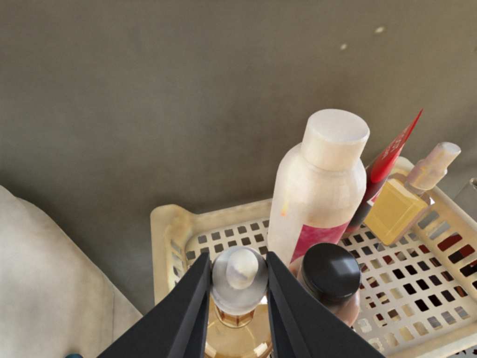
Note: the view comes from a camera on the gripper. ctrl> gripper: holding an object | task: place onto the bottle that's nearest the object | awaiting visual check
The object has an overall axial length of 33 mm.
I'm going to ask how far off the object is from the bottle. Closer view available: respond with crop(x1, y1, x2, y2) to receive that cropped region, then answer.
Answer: crop(170, 190, 310, 330)
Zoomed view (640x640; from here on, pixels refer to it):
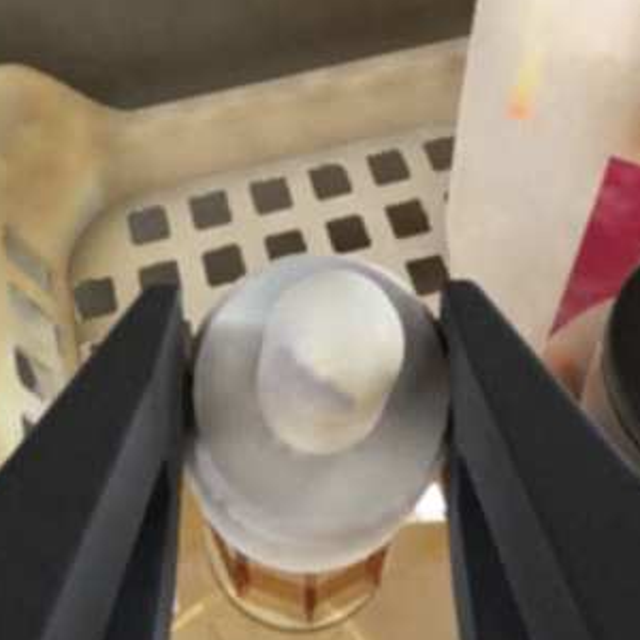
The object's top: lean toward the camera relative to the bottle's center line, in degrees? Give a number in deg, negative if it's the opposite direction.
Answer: 11
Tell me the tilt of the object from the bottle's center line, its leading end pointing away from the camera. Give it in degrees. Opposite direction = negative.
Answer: 11
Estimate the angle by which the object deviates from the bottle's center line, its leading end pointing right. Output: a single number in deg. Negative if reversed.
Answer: 0
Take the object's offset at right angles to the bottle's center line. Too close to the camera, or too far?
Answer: Too far.
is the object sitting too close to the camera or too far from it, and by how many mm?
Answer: too far from the camera, 3.1 mm
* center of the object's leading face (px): (307, 430)
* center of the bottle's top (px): (302, 474)
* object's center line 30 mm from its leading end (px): (309, 354)
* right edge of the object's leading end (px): (433, 430)
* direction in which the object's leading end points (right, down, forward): [-0.01, 0.54, 0.84]
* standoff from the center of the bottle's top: 3.2 mm
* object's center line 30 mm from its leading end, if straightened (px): (309, 284)
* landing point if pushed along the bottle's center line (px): (307, 442)
